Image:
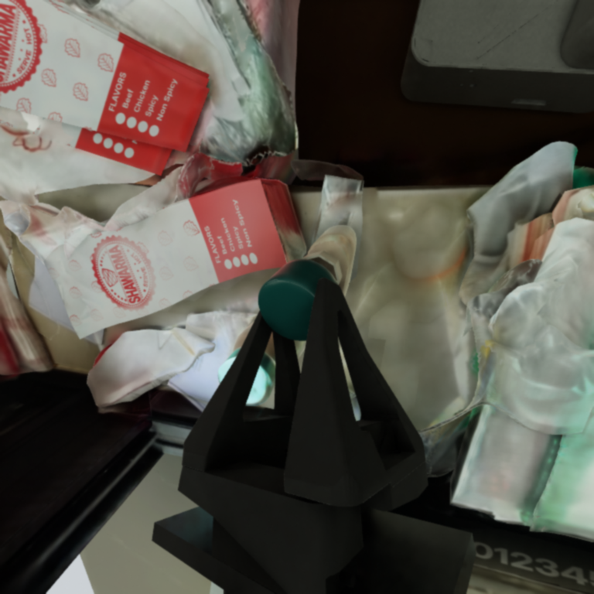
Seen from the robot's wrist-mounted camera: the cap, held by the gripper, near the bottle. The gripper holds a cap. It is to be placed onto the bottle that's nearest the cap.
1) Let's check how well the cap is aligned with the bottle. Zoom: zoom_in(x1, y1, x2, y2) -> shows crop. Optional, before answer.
zoom_in(260, 220, 380, 340)
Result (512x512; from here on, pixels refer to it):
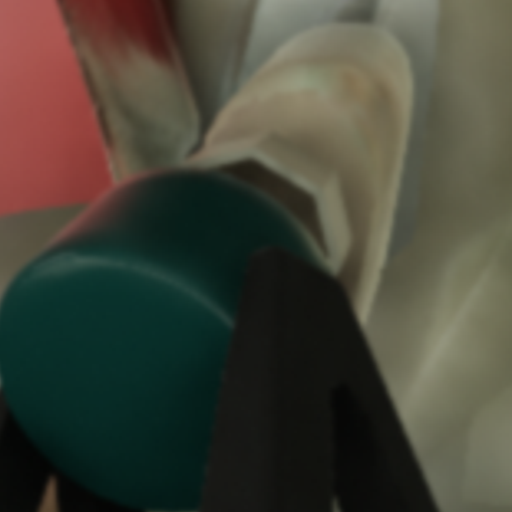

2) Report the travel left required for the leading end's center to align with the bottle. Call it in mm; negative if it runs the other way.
0.2

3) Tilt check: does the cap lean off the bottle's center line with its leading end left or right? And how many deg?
Right, 10°

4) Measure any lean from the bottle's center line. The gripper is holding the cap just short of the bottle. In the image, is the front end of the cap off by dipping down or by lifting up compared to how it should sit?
up

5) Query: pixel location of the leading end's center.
(201, 298)

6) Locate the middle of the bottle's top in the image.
(238, 249)

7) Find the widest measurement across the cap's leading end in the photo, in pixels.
286 px

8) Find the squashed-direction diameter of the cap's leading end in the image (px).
226 px

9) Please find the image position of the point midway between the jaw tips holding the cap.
(171, 308)

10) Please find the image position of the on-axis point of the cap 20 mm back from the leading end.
(133, 384)

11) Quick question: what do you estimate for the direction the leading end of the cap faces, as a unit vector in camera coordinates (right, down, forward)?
[0.41, -0.50, 0.76]

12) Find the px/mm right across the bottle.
6.8

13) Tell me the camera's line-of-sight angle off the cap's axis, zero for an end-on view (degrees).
38°

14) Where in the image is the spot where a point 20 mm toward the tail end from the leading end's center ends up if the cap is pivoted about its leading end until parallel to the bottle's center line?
(162, 347)

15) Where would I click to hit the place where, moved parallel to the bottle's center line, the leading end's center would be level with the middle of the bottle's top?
(239, 250)

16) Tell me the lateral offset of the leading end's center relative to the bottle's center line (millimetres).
0.3 mm
